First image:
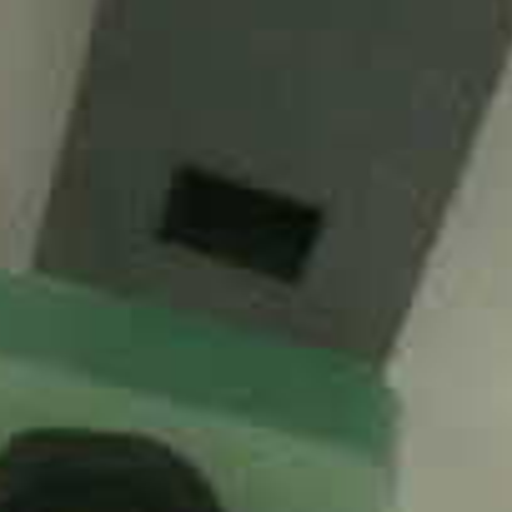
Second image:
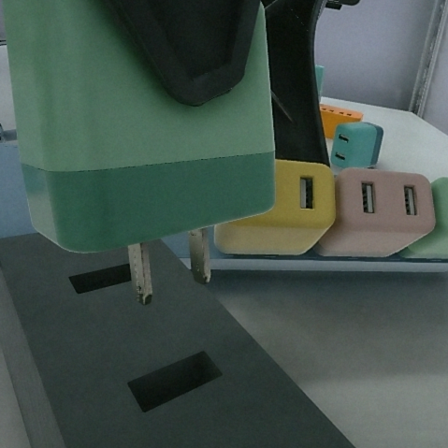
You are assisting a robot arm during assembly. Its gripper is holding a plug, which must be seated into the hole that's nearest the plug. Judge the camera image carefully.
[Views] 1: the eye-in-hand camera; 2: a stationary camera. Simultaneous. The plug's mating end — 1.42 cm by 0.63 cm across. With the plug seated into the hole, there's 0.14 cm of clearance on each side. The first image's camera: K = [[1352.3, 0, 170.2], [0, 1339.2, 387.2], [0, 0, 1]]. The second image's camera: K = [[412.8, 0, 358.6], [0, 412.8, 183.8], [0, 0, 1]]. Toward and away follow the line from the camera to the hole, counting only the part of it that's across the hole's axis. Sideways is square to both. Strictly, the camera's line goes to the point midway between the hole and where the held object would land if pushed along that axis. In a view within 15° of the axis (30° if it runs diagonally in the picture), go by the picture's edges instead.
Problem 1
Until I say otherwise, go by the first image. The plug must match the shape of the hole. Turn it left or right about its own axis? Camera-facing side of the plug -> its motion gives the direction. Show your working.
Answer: Across its leading end, its midline runs from x=118, y=307 to x=256, y=344
Matched to the hole, that would run from x=119, y=304 to x=255, y=347
So it's rolled about 3° left
Answer: right

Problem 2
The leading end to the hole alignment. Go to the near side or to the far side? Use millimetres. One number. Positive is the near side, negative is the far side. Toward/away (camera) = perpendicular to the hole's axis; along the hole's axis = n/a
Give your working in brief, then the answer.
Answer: The first image: leading end at x=187, y=325, hole at x=237, y=224
The second image: leading end at x=174, y=292, hole at x=176, y=378
Let g be the gap along the axis, d the offset away from the first image's camera, and s the offset to the right in the first image
s ≈ -0.6 mm
In the first image it looks 11.2 mm out along the axis: 0.28 g + 0.96 d + 0.01 s = 11.2
In the second image it looks 17.1 mm out along the axis: 0.71 g + 0.66 d - 0.26 s = 17.1
Solving: g = 17.9 mm, d = 6.5 mm
Answer: 6.5

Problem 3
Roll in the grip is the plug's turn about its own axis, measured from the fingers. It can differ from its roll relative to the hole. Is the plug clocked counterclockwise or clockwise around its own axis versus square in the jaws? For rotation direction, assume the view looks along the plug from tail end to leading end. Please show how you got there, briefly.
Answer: Across its leading end, its midline runs from x=118, y=307 to x=256, y=344
Square in the fingers, that would run from x=121, y=298 to x=253, y=352
So it's rolled about 9° counterclockwise
Answer: counterclockwise

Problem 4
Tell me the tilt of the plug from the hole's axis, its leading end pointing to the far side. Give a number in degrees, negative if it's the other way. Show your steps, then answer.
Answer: If it were straight, the plug would be seen about 21° from end-on
It's seen about 35° from end-on
Its tail end leans 35 - 21 = 14° to the far side, so its leading end points to the near side
Answer: -14
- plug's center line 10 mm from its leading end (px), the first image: x=168, y=384
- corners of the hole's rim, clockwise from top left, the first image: x=175, y=161, x=325, y=210, x=298, y=286, x=152, y=238
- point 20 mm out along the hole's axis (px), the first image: x=214, y=277
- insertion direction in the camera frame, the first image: [0.15, -0.37, 0.92]
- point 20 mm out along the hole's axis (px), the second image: x=182, y=301
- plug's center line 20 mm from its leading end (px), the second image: x=165, y=201
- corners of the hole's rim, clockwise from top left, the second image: x=126, y=382, x=204, y=350, x=223, y=374, x=143, y=413
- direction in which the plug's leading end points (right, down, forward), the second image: [0.01, 0.98, 0.18]
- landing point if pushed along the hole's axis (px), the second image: x=169, y=358
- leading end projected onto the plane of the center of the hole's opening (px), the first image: x=210, y=273

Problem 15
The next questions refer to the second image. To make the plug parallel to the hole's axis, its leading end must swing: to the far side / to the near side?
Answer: far side

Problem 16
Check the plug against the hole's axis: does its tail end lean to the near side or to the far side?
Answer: far side
